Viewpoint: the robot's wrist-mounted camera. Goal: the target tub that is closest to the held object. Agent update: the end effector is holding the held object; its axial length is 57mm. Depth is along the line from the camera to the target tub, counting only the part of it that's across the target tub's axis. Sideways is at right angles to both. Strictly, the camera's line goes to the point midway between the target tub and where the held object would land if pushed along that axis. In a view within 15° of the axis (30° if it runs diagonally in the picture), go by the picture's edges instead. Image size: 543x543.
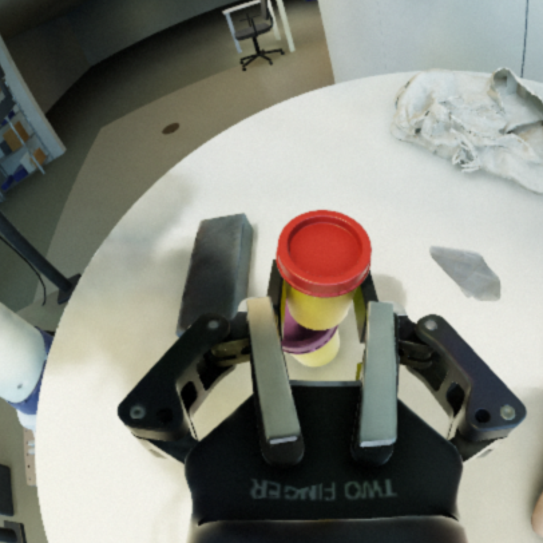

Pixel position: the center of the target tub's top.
[297, 312]
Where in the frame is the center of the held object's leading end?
[318, 302]
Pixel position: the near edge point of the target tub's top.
[312, 344]
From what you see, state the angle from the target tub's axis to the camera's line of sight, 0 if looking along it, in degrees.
30°
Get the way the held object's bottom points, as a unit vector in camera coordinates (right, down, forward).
[-0.04, 0.66, 0.75]
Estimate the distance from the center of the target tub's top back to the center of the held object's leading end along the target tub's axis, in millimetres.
8.3 mm
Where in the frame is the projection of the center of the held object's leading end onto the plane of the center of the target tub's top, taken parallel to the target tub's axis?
[321, 308]
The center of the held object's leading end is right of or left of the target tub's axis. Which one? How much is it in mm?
Right, 13.6 mm
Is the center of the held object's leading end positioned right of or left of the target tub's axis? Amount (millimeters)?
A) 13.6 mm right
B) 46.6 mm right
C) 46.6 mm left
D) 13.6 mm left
A
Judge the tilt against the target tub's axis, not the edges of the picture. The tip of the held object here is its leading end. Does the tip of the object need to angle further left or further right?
Further right
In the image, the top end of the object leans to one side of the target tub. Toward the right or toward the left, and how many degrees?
Toward the right, 12°
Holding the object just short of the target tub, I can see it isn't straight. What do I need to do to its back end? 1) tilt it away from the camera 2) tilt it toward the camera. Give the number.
1
